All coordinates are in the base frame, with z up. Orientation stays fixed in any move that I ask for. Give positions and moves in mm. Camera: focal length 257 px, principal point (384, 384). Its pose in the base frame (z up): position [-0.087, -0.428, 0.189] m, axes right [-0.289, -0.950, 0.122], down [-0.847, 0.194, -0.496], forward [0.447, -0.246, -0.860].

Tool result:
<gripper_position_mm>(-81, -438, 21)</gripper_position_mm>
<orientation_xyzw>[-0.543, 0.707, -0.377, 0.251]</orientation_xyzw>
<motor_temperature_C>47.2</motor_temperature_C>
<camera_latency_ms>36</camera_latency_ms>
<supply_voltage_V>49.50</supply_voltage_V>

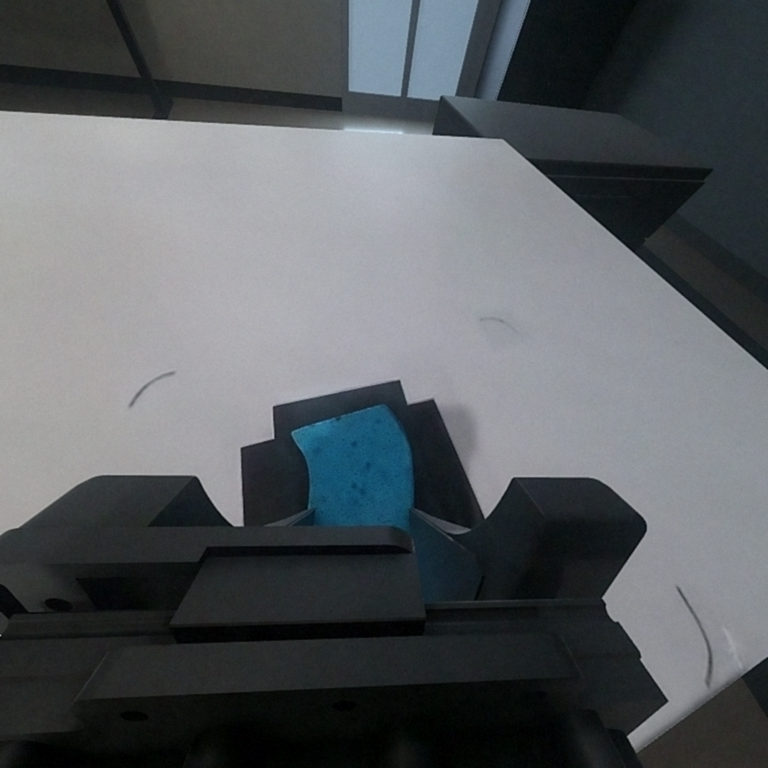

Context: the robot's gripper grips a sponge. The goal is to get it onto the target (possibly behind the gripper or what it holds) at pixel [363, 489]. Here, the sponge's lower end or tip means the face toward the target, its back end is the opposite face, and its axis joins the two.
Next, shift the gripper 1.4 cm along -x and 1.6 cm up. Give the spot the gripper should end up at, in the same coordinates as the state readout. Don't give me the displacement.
(-95, -438, 37)

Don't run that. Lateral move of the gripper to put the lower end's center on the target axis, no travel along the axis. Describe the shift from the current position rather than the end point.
(10, -5, 0)
